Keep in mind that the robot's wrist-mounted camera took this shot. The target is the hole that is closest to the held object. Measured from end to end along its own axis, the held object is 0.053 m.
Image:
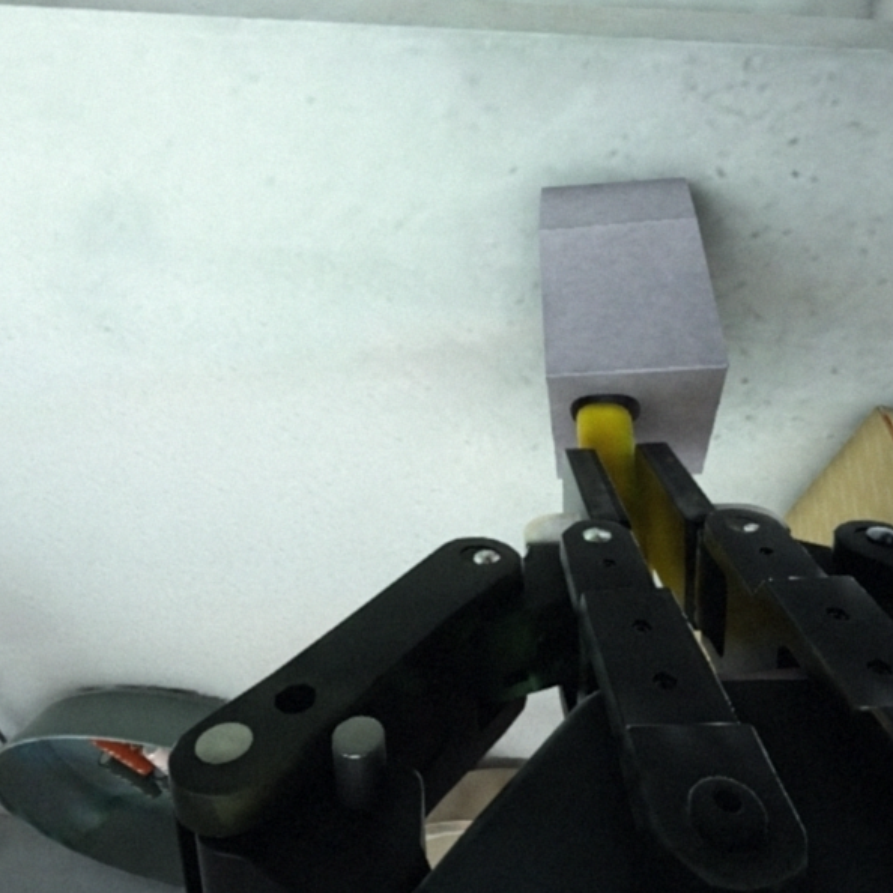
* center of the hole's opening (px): (604, 411)
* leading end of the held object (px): (602, 408)
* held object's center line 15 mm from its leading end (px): (608, 470)
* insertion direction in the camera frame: [0.04, -0.80, 0.59]
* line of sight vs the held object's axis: 69°
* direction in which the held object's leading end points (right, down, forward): [0.01, -0.88, 0.48]
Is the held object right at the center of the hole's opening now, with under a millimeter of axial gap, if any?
yes
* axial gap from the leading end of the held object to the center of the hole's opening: 0.4 mm
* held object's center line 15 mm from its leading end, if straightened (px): (608, 467)
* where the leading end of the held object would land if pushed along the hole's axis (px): (602, 407)
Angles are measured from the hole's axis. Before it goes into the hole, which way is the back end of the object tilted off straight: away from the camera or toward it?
The back end is tilted 8° away from the camera.
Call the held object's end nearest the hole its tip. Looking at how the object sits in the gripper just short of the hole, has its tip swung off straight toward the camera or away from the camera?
Its tip has swung 8° toward the camera.
